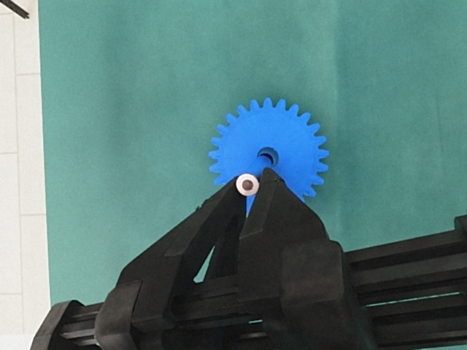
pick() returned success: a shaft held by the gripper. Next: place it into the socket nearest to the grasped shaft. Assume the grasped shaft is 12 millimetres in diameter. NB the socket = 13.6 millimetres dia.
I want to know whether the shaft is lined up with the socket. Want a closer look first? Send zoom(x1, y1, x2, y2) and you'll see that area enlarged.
zoom(220, 110, 320, 210)
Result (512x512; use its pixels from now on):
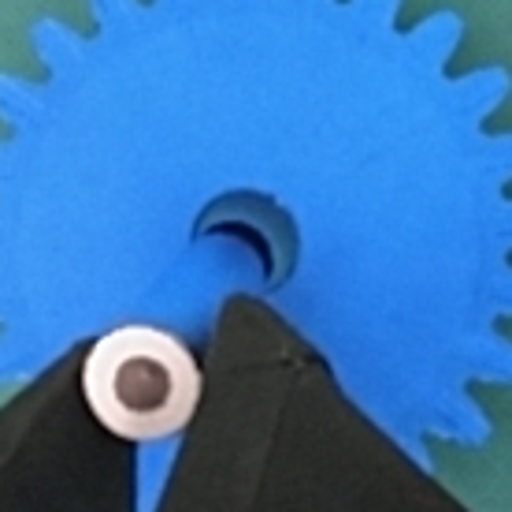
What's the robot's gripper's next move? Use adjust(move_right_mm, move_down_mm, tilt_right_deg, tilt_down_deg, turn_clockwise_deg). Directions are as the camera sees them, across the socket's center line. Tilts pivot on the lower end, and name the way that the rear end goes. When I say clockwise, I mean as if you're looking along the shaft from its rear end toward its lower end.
adjust(3.7, -4.9, 10, -14, 0)
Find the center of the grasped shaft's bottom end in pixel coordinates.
(219, 278)
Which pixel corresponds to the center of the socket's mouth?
(245, 243)
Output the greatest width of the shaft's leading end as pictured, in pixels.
93 px
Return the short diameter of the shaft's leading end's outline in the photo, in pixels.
90 px
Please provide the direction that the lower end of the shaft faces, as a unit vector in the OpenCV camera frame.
[0.24, -0.24, 0.94]
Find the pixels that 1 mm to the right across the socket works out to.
7.6
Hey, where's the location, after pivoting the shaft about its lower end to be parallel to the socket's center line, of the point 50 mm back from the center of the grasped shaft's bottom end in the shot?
(237, 255)
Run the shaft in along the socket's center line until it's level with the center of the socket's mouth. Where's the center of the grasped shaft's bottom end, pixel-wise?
(218, 280)
